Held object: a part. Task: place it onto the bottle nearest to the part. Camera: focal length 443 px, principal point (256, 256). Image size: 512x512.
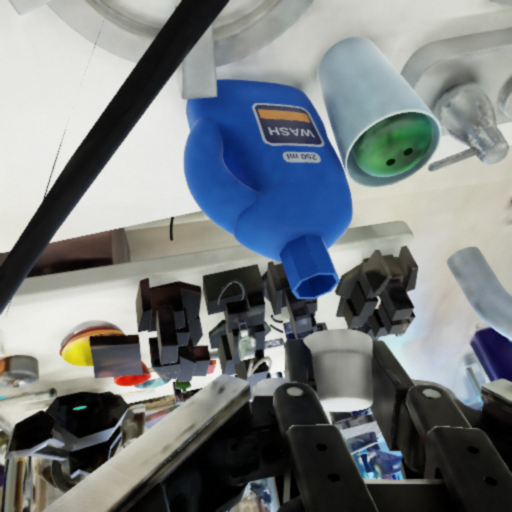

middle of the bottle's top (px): (316, 286)
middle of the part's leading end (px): (336, 341)
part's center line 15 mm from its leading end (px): (339, 382)
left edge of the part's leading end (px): (302, 344)
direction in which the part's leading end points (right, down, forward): [0.03, -0.85, 0.52]
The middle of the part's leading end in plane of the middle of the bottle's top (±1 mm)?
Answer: no
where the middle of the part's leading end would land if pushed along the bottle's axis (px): (316, 286)
